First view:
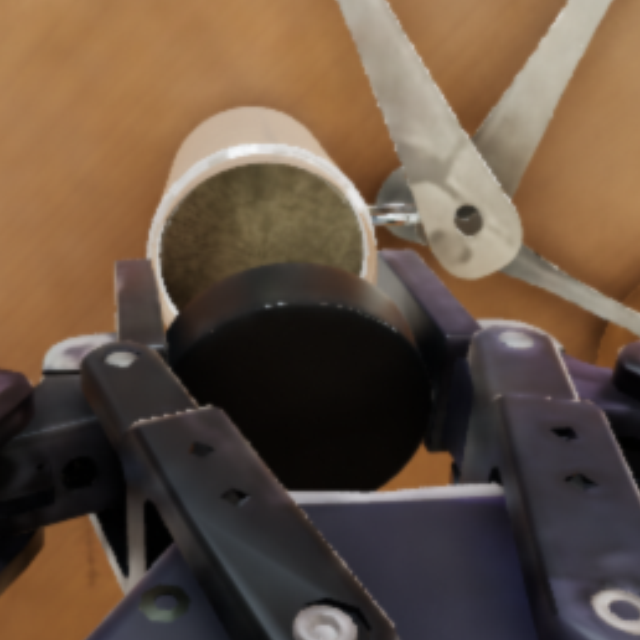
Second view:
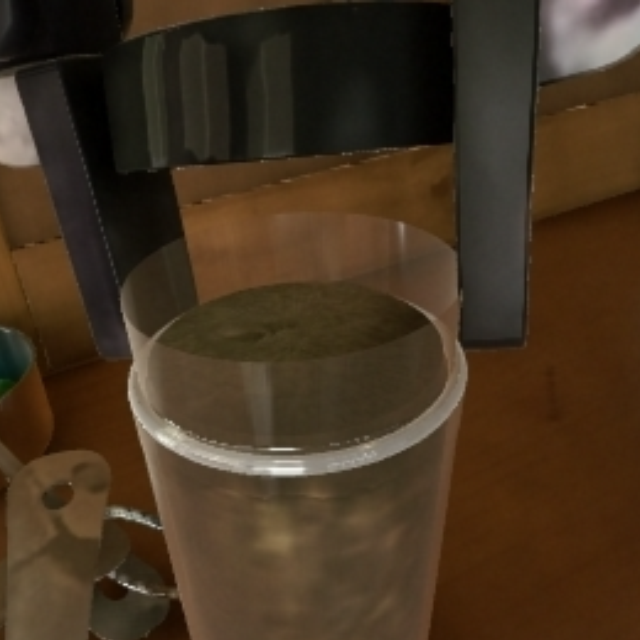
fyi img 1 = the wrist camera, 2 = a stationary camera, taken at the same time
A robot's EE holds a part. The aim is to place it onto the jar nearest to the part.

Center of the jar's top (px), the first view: (260, 260)
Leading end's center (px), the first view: (283, 373)
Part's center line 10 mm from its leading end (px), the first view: (291, 410)
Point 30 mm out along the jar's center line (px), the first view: (269, 310)
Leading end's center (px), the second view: (291, 157)
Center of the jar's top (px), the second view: (292, 345)
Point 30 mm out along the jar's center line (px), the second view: (276, 79)
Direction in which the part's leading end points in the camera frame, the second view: [0.08, 0.91, 0.40]
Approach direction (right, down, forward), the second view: [0.10, 0.78, 0.62]
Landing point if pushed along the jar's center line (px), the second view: (297, 290)
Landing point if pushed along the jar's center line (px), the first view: (277, 337)
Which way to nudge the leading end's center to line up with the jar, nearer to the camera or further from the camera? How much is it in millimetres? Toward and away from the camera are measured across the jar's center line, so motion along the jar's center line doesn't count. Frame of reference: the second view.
15.7 mm nearer
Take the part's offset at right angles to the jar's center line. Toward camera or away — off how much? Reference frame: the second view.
15.7 mm away from the camera.
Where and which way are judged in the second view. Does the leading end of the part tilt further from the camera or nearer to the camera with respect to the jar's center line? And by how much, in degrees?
15° nearer
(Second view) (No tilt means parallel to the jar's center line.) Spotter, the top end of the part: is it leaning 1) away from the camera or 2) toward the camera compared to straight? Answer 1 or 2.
1
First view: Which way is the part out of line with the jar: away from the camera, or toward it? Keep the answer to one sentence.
It is out of line away from the camera.
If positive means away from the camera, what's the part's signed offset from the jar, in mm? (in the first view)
+15.7 mm
